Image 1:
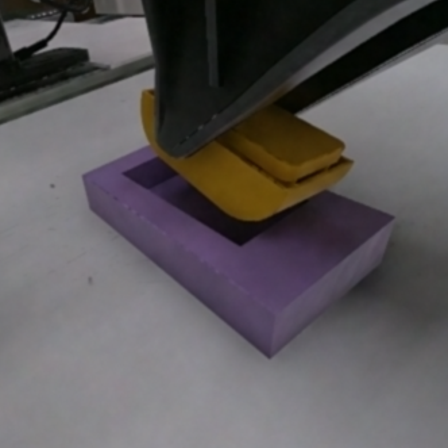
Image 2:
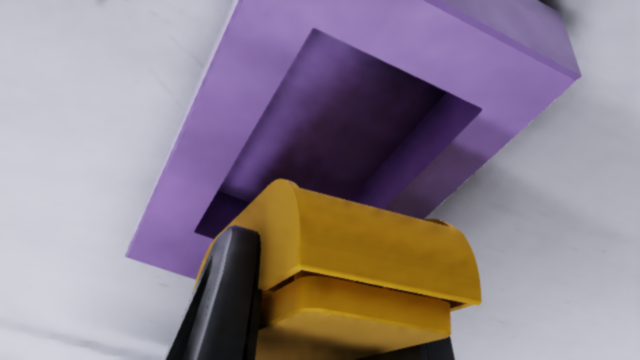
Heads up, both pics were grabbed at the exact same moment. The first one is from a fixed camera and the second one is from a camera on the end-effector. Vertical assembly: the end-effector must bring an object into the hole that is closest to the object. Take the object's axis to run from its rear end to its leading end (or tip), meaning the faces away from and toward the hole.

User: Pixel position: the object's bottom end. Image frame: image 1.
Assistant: [221, 170]

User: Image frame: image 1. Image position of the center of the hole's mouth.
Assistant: [203, 185]

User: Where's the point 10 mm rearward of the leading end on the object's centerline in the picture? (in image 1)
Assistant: [230, 146]

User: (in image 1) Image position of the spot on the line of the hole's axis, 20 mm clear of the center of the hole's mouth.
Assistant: [202, 136]

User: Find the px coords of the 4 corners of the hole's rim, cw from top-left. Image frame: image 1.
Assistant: [120, 173], [180, 145], [310, 200], [240, 246]

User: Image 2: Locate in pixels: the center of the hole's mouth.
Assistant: [316, 179]

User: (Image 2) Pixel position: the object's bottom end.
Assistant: [312, 229]

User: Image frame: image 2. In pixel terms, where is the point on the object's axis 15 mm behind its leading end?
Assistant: [307, 301]

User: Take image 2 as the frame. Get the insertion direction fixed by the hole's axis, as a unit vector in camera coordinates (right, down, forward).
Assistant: [0.09, -0.74, 0.66]

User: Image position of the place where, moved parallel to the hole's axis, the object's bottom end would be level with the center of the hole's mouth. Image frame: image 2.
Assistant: [316, 201]

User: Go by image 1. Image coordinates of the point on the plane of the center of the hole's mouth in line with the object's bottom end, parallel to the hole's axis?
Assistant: [221, 188]

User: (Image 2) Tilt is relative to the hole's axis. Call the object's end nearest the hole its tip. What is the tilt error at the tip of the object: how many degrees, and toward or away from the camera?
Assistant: 16° toward the camera

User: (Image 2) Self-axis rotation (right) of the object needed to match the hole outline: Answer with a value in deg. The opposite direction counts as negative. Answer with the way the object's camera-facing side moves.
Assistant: -1

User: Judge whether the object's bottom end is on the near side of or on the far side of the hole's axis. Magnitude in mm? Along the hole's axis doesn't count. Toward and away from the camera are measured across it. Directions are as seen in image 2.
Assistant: far side, 7.0 mm

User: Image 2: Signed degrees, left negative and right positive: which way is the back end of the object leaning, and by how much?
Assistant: +3°
